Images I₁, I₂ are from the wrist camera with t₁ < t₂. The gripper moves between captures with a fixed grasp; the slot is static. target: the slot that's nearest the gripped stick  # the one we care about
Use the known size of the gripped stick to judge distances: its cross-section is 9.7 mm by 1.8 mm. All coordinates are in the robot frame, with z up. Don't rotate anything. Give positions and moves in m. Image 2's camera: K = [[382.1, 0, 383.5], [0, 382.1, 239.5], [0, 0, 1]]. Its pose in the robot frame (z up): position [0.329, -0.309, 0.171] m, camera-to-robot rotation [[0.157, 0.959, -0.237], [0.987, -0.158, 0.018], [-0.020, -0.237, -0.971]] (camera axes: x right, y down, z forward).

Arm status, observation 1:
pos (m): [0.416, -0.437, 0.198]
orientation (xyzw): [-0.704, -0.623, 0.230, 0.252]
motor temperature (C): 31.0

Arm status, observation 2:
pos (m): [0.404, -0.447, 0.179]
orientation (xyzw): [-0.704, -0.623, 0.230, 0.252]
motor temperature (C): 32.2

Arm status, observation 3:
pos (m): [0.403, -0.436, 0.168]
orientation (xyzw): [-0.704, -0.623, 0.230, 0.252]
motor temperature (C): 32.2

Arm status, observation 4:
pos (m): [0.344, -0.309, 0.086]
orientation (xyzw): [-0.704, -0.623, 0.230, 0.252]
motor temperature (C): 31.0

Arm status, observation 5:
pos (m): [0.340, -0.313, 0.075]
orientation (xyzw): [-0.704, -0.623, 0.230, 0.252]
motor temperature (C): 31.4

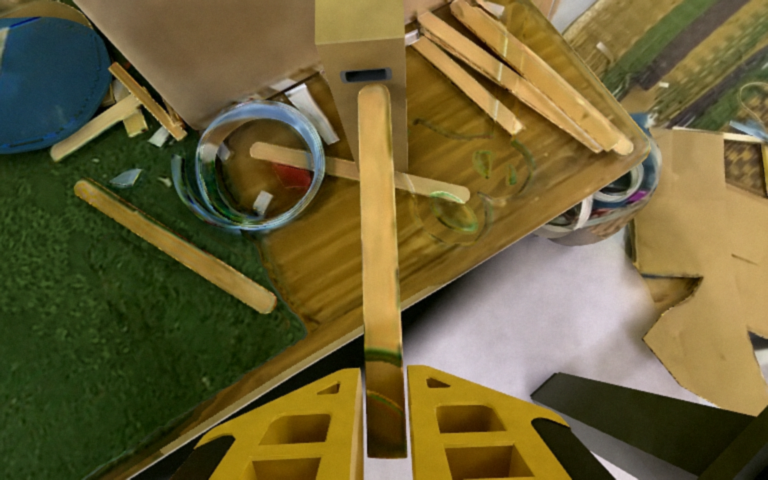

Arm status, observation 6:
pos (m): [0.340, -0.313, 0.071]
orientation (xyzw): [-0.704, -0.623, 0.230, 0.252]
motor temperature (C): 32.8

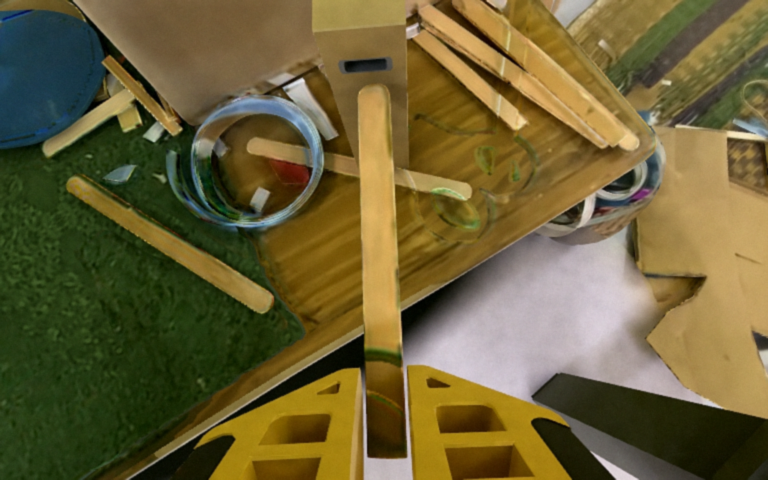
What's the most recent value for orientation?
[-0.704, -0.623, 0.230, 0.252]
